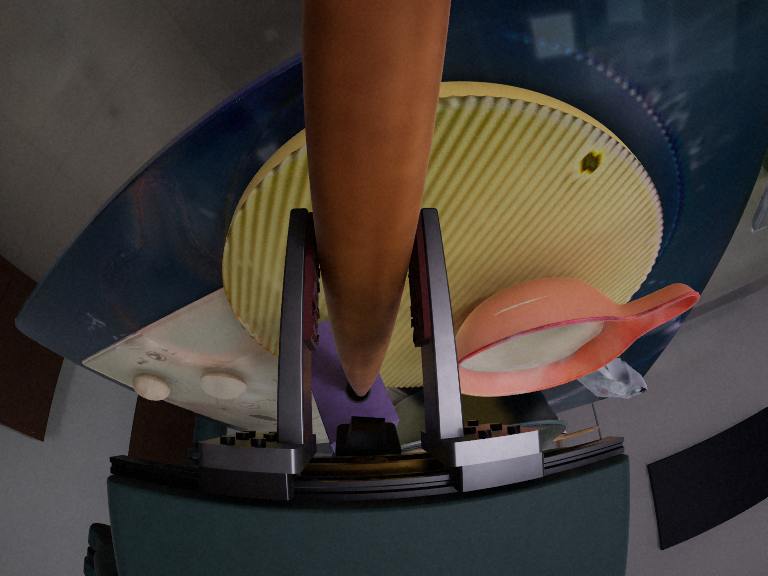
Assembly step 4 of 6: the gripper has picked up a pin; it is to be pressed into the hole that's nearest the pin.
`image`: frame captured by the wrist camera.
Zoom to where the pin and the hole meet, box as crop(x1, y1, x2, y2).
crop(300, 350, 400, 450)
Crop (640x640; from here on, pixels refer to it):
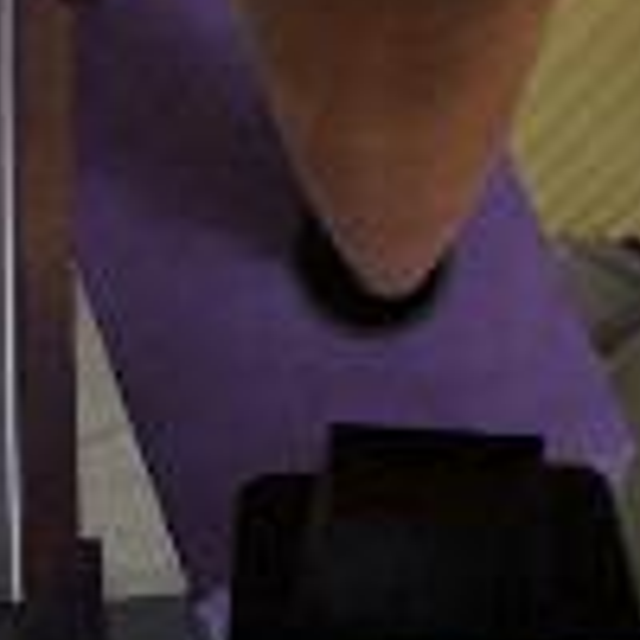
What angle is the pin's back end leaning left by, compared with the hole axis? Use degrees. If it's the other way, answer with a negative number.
-0.3
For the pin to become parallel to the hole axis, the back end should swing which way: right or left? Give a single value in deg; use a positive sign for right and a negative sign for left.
-0.3
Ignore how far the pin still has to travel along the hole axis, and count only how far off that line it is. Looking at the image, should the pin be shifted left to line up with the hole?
Yes
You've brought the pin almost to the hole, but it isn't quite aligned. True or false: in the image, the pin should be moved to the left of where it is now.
True
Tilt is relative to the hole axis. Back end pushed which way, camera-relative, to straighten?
Away from the camera.
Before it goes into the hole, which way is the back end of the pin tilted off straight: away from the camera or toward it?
The back end is tilted 4.5° toward the camera.
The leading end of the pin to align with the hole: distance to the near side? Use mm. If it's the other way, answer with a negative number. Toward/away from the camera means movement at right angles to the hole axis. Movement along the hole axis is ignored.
-1.0
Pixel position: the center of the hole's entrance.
(370, 261)
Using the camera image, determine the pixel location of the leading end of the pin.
(390, 266)
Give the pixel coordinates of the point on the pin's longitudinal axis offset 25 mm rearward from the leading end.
(391, 211)
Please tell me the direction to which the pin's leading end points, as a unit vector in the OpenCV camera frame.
[-0.07, 0.51, 0.85]
